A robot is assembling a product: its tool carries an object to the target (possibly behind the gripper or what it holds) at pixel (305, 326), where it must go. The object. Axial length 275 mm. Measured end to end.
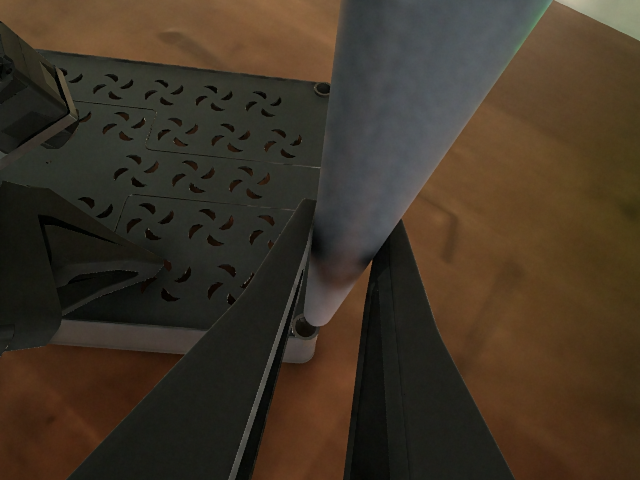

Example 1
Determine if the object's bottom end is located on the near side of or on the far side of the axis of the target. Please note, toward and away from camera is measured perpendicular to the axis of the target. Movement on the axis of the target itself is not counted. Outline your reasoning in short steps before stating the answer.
Bottom at (316, 315), target at (305, 326)
Gap along the axis ≈ 3.9 mm
Pushed straight in, it lands at (315, 317)
Its miss has a component of 11.0 px to the far side
Scale that way ≈ 1.63 px/mm
Offset = 11.0 / 1.63 = 6.7 mm
=> far side
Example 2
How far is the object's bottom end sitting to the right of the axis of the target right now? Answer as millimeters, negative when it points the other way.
4.5
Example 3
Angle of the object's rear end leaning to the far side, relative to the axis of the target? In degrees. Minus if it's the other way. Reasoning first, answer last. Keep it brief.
If it were straight, the object would be seen about 18° from end-on
It's seen about 8° from end-on
Its rear end leans 18 - 8 = 10° to the near side, so its bottom points to the far side
=> -10
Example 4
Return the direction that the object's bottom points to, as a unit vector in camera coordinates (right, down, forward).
[-0.06, 0.31, 0.95]
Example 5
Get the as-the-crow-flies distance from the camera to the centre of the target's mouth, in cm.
24.0 cm
